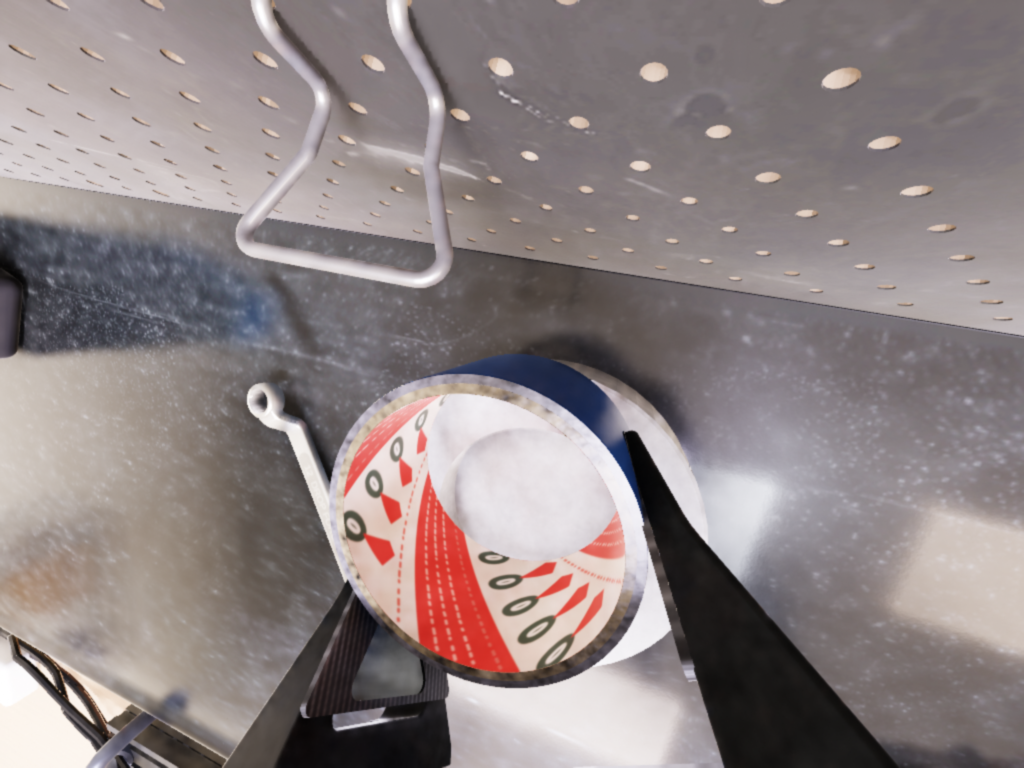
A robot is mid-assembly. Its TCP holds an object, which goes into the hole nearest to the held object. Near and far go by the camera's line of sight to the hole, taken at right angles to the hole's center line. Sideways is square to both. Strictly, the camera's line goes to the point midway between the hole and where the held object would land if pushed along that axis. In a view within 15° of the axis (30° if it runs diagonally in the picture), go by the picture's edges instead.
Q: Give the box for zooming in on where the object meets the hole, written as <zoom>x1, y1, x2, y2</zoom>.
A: <zoom>290, 170, 840, 720</zoom>
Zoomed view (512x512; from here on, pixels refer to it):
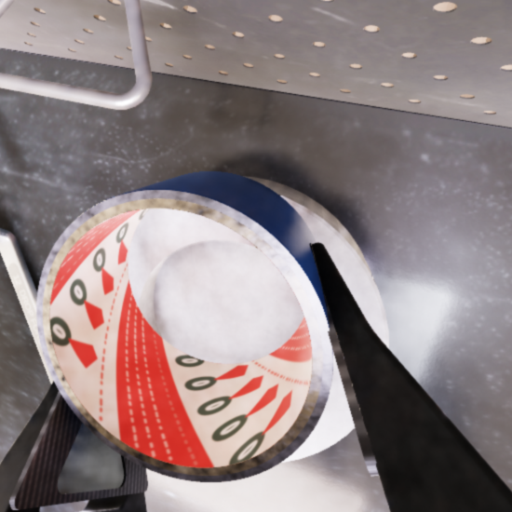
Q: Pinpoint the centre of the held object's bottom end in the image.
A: (213, 277)
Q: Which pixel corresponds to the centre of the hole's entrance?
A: (224, 331)
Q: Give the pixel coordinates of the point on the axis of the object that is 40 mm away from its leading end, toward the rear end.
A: (178, 329)
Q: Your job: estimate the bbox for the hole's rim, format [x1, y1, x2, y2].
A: [138, 239, 324, 417]
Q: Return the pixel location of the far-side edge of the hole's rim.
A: (186, 399)
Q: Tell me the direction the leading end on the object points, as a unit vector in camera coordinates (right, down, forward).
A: [0.27, -0.17, 0.95]
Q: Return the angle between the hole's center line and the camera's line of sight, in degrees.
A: 33°
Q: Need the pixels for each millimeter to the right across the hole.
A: 2.3
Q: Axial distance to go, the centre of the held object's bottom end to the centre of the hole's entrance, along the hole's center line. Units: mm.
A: 14 mm
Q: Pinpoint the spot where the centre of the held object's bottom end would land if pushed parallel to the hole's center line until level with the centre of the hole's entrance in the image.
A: (221, 265)
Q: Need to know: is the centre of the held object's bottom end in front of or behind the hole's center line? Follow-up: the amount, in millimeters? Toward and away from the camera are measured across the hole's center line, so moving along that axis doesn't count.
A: in front, 27 mm
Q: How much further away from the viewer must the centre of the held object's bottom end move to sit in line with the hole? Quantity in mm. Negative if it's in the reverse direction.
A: 27
